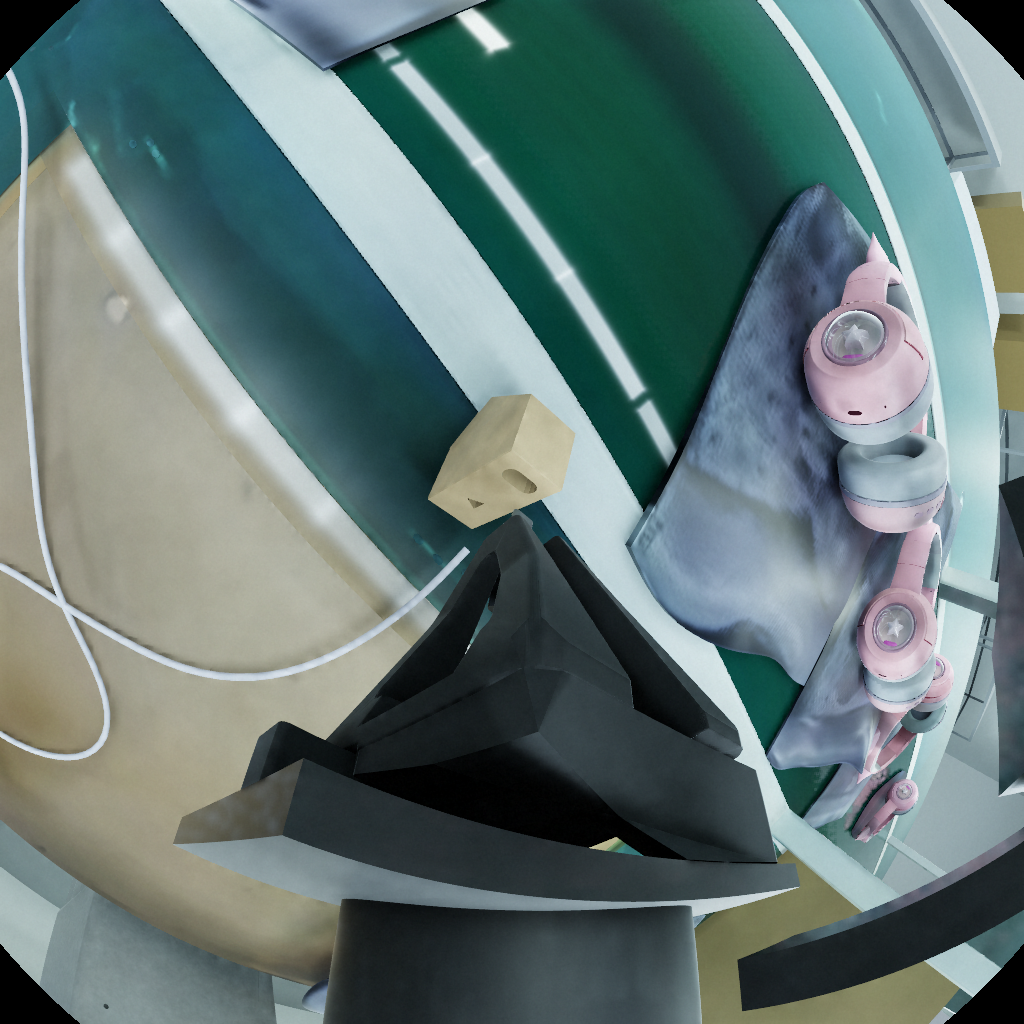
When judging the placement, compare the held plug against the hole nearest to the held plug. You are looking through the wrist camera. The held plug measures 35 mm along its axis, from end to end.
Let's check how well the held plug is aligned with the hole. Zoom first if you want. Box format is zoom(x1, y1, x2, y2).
zoom(480, 430, 580, 530)
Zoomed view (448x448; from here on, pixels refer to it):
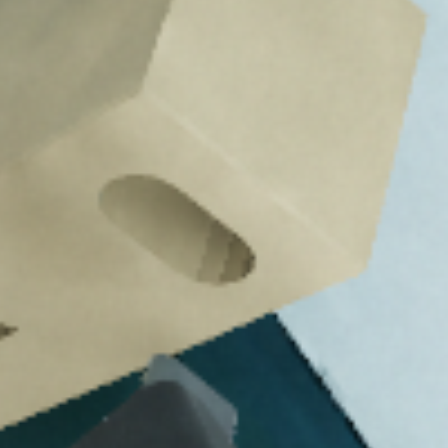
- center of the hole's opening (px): (176, 231)
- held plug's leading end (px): (193, 389)
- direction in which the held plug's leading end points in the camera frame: [0.24, -0.73, 0.64]
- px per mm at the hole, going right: 13.9
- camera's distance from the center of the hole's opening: 14.9 cm
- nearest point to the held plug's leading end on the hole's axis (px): (141, 342)
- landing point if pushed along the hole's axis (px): (226, 277)
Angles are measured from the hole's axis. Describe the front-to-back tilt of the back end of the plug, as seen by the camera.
Leaning toward the camera
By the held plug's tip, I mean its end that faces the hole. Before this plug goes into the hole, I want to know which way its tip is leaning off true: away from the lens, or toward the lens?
Away from the lens
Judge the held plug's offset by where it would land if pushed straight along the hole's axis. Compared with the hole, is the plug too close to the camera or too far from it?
Too far
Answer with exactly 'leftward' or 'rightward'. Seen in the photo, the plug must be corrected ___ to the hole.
leftward
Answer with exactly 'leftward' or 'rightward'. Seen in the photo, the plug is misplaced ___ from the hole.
rightward
